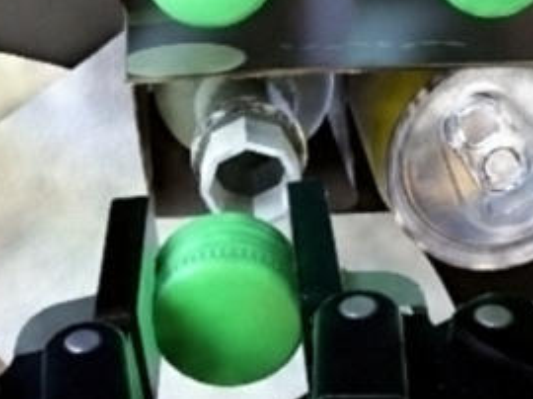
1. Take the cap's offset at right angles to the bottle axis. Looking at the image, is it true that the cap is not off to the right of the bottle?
Yes
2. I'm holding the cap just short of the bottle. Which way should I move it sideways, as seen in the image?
Right.
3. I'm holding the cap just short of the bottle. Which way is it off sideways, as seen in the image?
Left.
